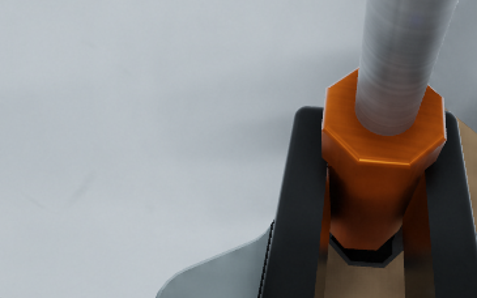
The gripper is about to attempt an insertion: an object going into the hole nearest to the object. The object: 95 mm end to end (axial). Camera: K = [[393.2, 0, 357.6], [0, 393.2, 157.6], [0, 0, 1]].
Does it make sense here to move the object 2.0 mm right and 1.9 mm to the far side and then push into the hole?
Not yet. Tilt the object's tail end 6° to the far side, pivoting on its leading end. Then make that move, and push it straight in.
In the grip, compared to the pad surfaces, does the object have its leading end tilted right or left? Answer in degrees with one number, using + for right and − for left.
-2
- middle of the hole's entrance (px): x=367, y=227
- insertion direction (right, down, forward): [-0.09, 0.55, 0.83]
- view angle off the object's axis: 20°
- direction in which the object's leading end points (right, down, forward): [-0.07, 0.46, 0.88]
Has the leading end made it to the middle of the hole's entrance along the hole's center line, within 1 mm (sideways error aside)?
no
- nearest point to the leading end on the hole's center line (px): x=372, y=208
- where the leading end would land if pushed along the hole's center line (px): x=357, y=232
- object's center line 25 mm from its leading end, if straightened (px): x=376, y=148
